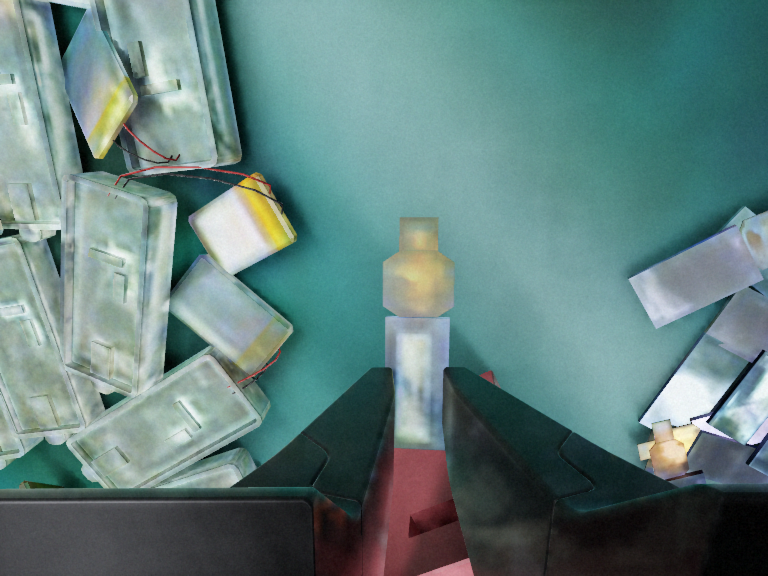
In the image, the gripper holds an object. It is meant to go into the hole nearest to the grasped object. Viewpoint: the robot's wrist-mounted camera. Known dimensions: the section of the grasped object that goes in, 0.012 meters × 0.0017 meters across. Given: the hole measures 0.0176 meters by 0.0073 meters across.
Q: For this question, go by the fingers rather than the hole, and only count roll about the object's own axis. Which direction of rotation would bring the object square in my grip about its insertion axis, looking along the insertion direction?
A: Counterclockwise
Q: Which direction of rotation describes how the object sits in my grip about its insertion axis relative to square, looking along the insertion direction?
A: Clockwise
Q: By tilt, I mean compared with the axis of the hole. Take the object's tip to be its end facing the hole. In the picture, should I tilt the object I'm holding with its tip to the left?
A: No
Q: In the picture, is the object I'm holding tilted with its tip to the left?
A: Yes
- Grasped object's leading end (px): (415, 447)
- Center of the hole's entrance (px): (449, 511)
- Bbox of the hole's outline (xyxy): [407, 485, 491, 538]
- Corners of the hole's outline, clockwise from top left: (410, 514), (489, 485), (491, 508), (407, 538)
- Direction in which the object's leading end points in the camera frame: [0.00, 0.99, 0.14]
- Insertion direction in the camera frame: [0.45, 0.87, 0.18]
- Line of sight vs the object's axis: 66°
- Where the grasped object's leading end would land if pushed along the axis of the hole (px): (449, 511)
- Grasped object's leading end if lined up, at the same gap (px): (414, 448)
